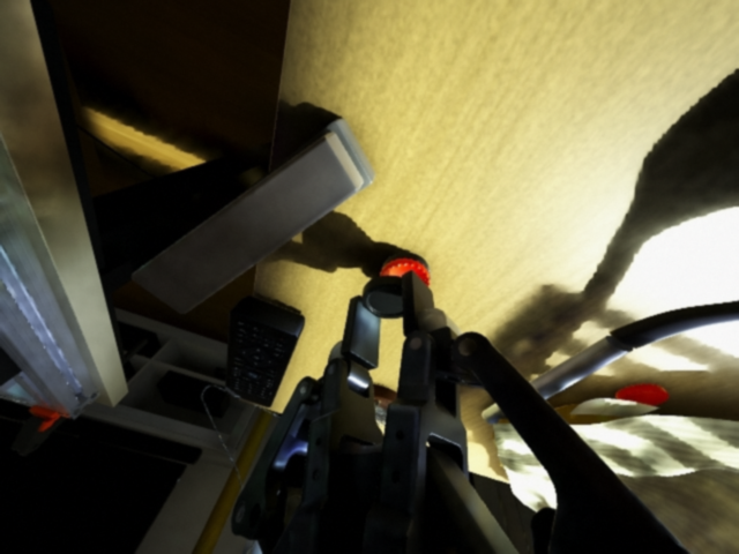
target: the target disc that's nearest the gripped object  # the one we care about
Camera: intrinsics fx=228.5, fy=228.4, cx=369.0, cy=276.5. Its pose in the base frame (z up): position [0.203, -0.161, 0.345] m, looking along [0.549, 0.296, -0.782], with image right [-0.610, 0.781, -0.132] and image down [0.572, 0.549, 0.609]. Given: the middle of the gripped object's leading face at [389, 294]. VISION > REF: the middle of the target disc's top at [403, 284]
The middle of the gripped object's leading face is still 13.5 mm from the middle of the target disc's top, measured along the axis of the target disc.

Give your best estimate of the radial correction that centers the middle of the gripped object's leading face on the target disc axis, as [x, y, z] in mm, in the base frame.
[-2.9, 8.2, 0.0]
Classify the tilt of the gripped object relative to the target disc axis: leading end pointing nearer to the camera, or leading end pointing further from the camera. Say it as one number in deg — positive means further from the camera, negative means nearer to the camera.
-8
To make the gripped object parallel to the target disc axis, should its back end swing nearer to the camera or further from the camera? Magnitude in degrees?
8° nearer
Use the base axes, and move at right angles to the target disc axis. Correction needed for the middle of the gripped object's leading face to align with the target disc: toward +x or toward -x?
-x
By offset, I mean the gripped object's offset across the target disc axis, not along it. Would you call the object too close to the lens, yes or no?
Yes
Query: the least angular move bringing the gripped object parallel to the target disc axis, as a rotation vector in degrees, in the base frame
[8, -4, 0]
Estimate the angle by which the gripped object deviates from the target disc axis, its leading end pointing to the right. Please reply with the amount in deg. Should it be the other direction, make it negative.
-3
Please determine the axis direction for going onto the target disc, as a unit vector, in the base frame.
[0.00, 0.00, -1.00]
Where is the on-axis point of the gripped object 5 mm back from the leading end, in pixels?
[389, 300]
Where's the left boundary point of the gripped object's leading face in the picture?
[362, 293]
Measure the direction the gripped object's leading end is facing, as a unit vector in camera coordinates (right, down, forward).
[0.07, -0.71, 0.70]
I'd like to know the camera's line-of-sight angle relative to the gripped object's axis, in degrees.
50
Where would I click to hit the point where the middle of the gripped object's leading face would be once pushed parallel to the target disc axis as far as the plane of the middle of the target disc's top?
[391, 279]
